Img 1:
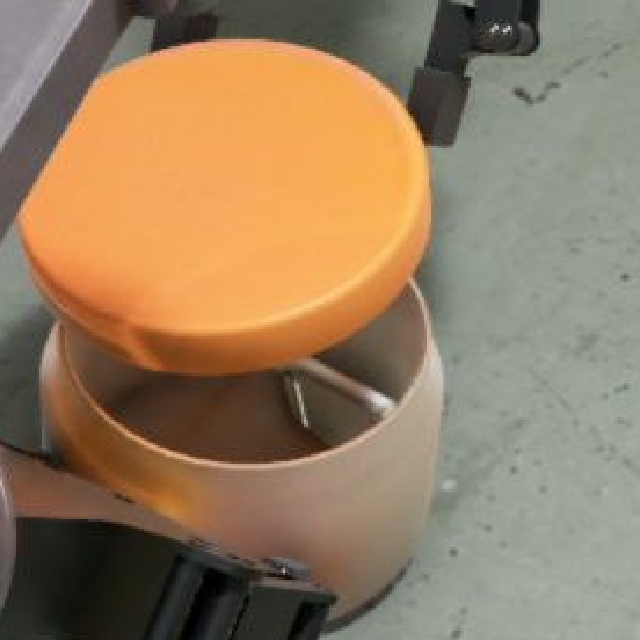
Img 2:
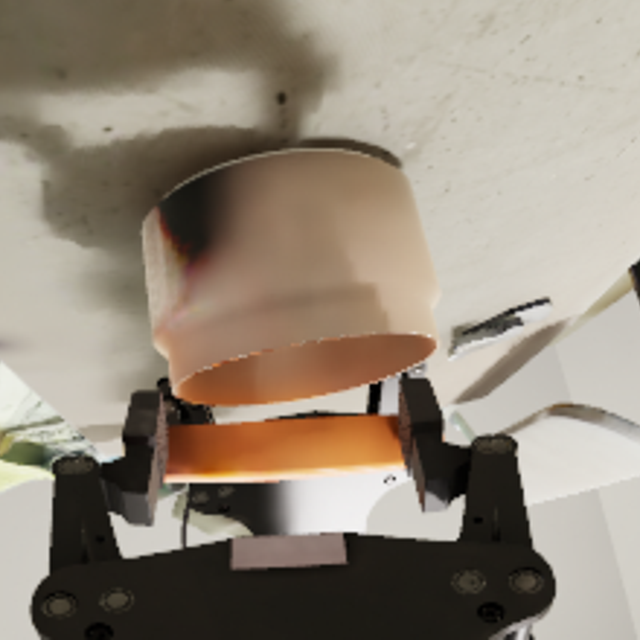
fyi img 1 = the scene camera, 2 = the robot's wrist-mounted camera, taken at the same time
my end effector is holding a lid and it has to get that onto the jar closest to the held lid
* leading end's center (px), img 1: (227, 219)
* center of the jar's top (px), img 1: (246, 328)
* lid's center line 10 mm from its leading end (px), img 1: (222, 187)
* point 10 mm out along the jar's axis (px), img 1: (247, 297)
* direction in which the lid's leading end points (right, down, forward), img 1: [0.01, 0.64, 0.77]
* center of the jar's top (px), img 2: (307, 374)
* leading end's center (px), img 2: (282, 432)
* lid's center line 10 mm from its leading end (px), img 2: (284, 465)
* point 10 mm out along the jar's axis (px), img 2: (313, 404)
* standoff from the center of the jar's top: 18.8 mm
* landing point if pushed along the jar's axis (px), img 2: (272, 371)
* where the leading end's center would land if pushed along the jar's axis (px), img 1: (225, 278)
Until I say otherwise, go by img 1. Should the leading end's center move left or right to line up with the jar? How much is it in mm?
right, 4.9 mm
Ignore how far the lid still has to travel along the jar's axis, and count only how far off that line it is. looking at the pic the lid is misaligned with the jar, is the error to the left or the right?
to the left
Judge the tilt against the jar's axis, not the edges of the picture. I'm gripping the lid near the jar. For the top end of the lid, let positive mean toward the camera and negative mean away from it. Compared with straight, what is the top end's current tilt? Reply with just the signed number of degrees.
2
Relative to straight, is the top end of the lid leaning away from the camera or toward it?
It leans 2 degrees toward the camera.
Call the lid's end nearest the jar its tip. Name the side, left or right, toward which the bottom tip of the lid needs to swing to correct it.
left
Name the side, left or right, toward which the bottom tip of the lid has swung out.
right
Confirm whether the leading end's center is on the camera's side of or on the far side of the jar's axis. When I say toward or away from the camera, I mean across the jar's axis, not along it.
far side
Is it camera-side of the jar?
No.
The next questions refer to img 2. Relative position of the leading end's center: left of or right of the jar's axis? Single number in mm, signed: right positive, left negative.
-10.3
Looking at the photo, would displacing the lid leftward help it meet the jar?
No
